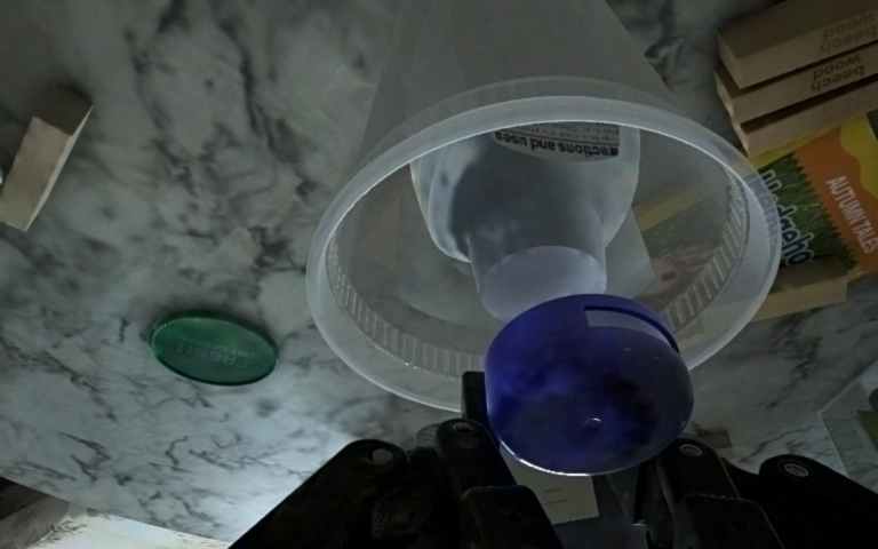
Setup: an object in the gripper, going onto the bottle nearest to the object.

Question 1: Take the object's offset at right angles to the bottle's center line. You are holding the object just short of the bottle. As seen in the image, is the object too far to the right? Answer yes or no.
Yes
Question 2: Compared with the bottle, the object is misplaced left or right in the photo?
Right
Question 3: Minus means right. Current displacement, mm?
-5 mm
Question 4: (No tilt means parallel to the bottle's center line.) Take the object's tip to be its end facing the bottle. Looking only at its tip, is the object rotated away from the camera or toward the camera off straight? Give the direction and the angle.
Away from the camera, 10.6°
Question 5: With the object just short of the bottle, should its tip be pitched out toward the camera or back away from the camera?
Out toward the camera
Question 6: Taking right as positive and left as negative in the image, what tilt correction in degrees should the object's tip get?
1.8°
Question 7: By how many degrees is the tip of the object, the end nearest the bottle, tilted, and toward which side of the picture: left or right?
1.8° to the left
